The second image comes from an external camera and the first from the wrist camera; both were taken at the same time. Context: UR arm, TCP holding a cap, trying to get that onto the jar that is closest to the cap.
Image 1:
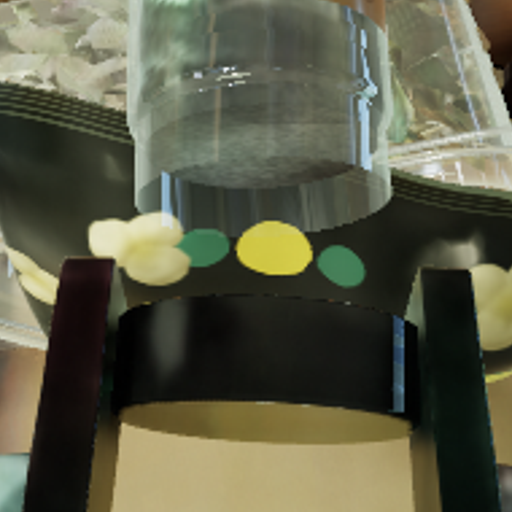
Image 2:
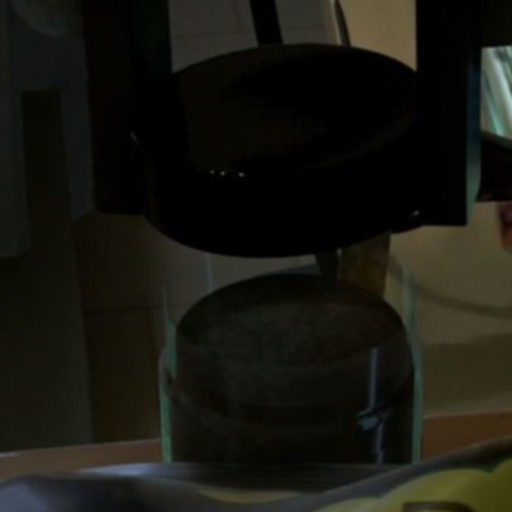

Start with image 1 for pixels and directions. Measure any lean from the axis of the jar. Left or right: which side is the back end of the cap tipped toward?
Left
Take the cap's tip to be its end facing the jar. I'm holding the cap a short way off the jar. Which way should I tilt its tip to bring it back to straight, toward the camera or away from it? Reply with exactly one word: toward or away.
toward
